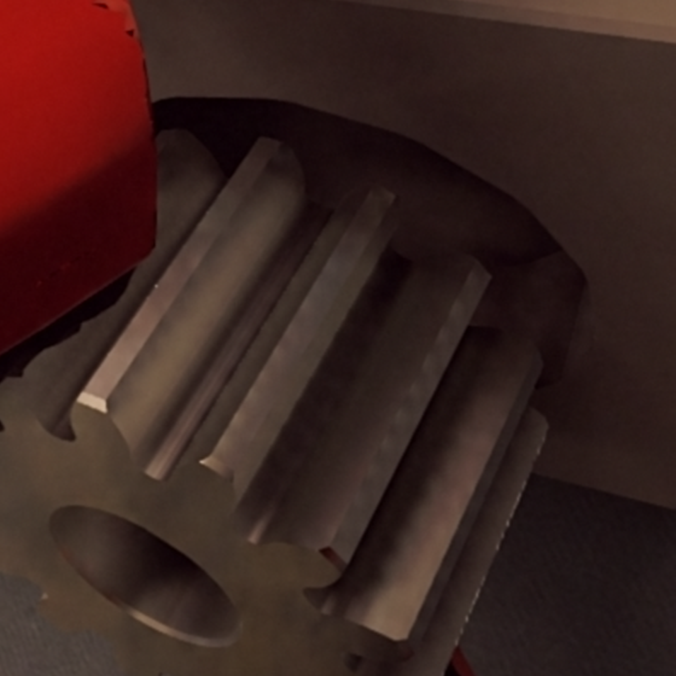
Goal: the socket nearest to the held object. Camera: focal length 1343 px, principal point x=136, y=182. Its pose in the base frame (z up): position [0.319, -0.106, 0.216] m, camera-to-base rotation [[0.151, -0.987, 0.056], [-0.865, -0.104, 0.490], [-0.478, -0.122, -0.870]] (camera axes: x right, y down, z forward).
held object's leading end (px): x=295, y=324
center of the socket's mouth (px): x=320, y=266
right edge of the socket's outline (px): x=581, y=362
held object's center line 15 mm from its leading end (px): x=209, y=466
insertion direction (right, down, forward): [0.37, -0.80, 0.48]
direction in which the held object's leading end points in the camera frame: [0.50, -0.66, 0.56]
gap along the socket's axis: 6.0 mm
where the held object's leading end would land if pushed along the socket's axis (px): x=317, y=263
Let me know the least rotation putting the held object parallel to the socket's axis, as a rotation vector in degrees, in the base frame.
[2, -11, 4]
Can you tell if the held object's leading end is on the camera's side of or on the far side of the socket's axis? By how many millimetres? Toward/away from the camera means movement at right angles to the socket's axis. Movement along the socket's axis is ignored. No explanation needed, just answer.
0.4 mm to the camera's side
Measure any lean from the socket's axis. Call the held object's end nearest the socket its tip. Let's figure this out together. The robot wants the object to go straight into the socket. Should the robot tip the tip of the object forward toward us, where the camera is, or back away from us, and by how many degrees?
Forward toward us, 8 degrees.
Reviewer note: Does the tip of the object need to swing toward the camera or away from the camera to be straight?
The tip needs to swing 8° toward the camera.
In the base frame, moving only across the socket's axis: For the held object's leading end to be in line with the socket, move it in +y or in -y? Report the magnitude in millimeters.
0.1 mm -y
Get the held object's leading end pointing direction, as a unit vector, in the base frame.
[0.76, -0.09, -0.65]
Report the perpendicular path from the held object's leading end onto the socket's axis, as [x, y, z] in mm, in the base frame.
[-0.2, -0.1, -0.4]
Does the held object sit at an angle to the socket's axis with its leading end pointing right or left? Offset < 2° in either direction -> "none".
right
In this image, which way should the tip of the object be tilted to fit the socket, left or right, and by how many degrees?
Left, 9 degrees
